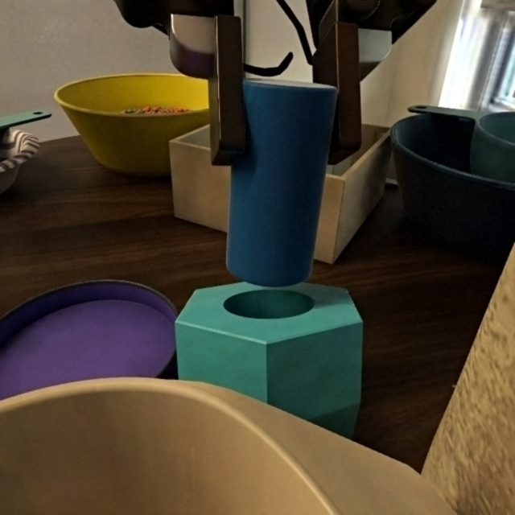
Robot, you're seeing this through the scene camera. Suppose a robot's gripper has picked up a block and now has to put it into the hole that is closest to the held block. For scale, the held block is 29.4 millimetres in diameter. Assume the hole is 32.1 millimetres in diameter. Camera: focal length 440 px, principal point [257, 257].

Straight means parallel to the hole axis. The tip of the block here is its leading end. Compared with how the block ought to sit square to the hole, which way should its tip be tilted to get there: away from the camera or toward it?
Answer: Toward it

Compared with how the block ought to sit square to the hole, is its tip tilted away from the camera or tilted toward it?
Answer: Away from the camera

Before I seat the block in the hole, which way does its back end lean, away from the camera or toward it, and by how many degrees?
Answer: Toward the camera, by 12 degrees.

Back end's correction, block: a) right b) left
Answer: b

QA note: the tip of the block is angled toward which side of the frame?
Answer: Left
